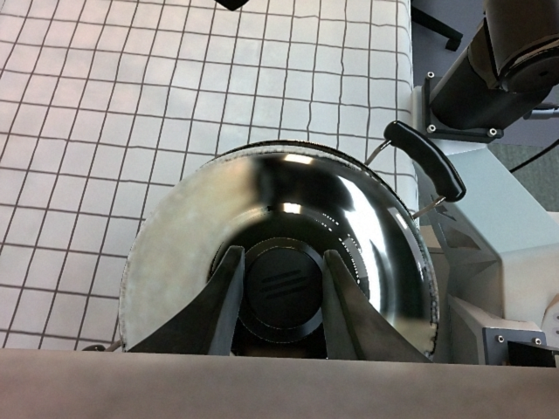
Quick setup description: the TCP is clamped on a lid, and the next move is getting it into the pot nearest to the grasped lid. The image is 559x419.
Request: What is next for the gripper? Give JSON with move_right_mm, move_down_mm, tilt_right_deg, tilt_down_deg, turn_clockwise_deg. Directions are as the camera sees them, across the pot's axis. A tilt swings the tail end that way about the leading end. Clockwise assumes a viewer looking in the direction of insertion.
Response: {"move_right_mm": 4.8, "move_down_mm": -13.7, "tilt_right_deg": 0, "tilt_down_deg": 1, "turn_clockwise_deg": 0}

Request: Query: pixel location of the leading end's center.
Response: [280, 289]

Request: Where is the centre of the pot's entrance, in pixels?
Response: [285, 271]

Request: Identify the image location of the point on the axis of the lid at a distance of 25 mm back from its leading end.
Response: [281, 288]

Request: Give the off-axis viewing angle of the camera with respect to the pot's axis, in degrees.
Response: 4.0

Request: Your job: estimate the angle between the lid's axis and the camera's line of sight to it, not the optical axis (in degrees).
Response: 1.9

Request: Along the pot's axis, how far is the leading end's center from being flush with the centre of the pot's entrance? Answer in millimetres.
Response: Unclear when looking along the axis: probably 12 to 37 mm. A side view would help.

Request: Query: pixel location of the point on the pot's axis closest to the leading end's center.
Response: [287, 268]

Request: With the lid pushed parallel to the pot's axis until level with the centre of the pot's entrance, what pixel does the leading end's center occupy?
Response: [279, 289]
